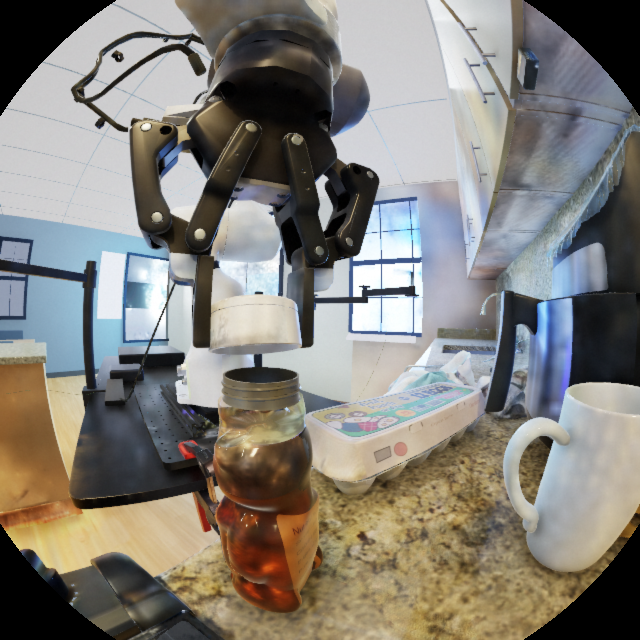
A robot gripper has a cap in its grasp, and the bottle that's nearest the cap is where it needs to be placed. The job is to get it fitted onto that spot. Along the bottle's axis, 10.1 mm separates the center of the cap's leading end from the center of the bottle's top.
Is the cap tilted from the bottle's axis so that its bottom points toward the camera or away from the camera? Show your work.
If it were straight, the cap would be seen about 83° from end-on
It's seen about 96° from end-on
Its upper end leans 96 - 83 = 13° away from the camera, so its bottom points toward the camera
Answer: Toward
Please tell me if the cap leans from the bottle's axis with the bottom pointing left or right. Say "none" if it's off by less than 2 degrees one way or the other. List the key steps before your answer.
Bottom at (255, 350)
10 mm back along its center line: (254, 327)
If it were straight, that would be at (255, 327)
The difference has a component of 1.5 px left
At about 2.27 px/mm, that's 1.5 / 2.27 = 0.7 mm
Its upper end leans asin(0.7 / 10) = 4° that way, so its bottom points right
Answer: Right
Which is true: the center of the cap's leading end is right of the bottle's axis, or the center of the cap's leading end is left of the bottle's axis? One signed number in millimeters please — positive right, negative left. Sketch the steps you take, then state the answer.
Bottom at (255, 350), bottle at (260, 374)
Gap along the axis ≈ 10.1 mm
Pushed straight on, it lands at (255, 372)
Its miss has a component of 5.3 px left
Scale that way ≈ 2.29 px/mm
Offset = 5.3 / 2.29 = 2.3 mm
Answer: -2.3
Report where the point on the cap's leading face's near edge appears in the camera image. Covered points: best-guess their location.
(253, 344)
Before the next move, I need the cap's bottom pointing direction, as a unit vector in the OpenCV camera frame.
[0.10, 0.97, -0.20]
